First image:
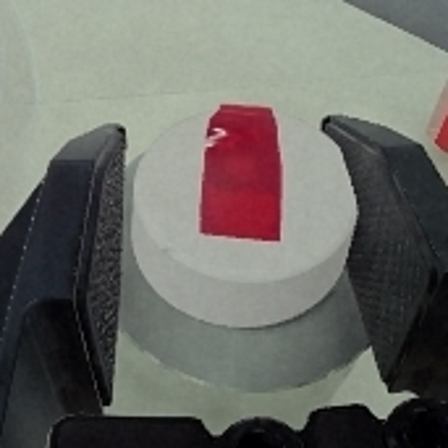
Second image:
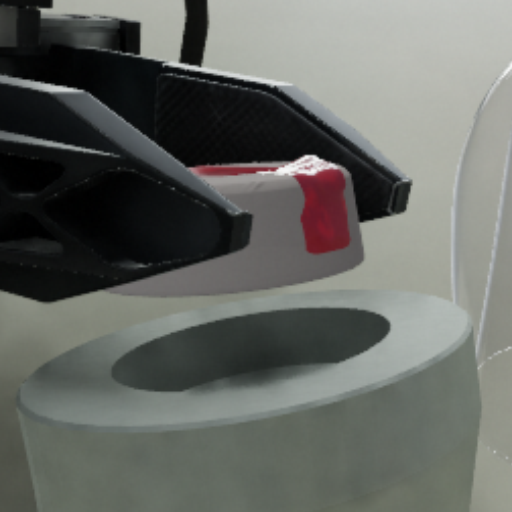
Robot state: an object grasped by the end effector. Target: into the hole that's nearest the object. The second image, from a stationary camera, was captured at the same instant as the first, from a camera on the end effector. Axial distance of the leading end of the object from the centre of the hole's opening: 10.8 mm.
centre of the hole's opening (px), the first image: (251,238)
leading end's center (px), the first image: (242,230)
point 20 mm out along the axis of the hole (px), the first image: (266,178)
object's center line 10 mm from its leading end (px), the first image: (246,196)
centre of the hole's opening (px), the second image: (254,344)
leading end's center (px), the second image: (233,269)
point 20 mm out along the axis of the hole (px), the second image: (233,214)
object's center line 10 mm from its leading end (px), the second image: (226,204)
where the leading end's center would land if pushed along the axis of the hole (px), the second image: (244,336)
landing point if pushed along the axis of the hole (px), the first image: (234,259)
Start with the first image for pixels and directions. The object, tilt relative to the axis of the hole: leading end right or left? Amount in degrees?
3 deg right
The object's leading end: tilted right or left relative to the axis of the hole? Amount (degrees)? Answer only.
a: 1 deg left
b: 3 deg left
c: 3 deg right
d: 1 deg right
c
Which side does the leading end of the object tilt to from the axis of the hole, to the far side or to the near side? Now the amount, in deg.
1 deg to the near side
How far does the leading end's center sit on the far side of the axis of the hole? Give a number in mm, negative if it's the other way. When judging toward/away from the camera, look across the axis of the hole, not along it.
-5.7
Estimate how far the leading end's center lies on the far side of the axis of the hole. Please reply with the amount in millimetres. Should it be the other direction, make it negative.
-5.7
